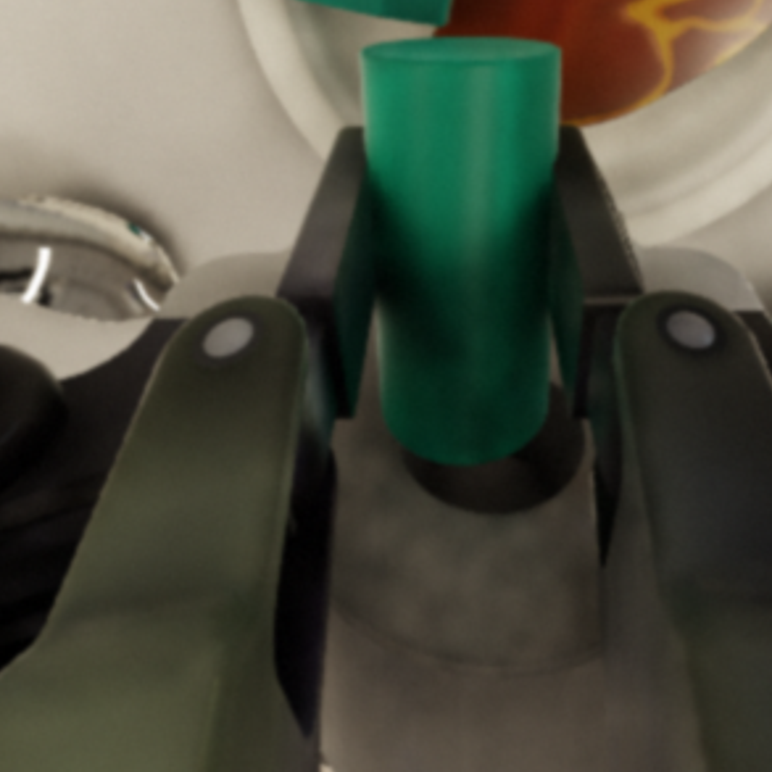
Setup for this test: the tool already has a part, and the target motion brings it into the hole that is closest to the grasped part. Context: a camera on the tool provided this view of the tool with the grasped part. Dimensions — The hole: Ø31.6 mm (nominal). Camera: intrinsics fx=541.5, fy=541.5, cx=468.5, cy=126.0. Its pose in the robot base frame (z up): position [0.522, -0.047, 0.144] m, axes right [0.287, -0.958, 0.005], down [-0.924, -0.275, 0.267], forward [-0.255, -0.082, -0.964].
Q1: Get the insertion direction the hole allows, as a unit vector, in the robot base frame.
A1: [-0.96, -0.29, 0.00]
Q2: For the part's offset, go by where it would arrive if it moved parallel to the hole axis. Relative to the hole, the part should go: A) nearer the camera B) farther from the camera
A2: A
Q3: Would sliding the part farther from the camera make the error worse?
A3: Yes
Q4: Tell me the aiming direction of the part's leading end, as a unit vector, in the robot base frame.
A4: [-0.96, -0.29, 0.00]
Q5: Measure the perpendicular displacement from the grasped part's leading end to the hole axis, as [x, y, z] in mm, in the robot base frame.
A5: [1.3, -4.2, 1.6]
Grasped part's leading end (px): (464,395)
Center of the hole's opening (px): (490,425)
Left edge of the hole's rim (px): (398,424)
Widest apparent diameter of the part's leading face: 167 px
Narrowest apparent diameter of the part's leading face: 125 px
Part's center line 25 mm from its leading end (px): (463,264)
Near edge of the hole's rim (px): (493,514)
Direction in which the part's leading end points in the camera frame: [0.01, 0.96, 0.27]
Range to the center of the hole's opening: 10.6 cm
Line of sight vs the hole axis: 45.6°
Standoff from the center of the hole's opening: 4.7 mm
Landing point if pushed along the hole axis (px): (465,418)
